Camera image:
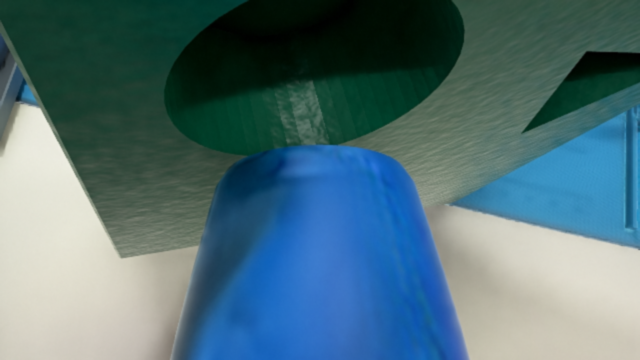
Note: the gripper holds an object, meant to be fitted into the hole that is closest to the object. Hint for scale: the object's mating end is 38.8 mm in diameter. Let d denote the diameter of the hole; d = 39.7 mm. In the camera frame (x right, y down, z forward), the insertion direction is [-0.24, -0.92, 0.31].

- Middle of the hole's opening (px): (318, 93)
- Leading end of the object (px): (315, 175)
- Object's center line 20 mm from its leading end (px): (318, 307)
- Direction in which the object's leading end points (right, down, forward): [-0.03, -0.94, 0.33]
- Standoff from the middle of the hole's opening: 7 mm
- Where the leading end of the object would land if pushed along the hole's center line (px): (304, 134)
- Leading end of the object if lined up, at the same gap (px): (332, 141)
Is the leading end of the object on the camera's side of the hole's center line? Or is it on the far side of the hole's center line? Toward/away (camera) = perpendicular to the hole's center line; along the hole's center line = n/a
Far side
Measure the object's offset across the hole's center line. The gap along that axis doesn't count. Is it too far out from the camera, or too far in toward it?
Too far out from the camera, 12 mm.
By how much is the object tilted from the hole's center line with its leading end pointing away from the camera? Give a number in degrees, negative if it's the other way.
2
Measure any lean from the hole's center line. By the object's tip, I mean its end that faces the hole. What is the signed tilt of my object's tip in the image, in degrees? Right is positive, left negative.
12°
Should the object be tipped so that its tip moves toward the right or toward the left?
Its tip should move toward the left.
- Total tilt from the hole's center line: 12 degrees
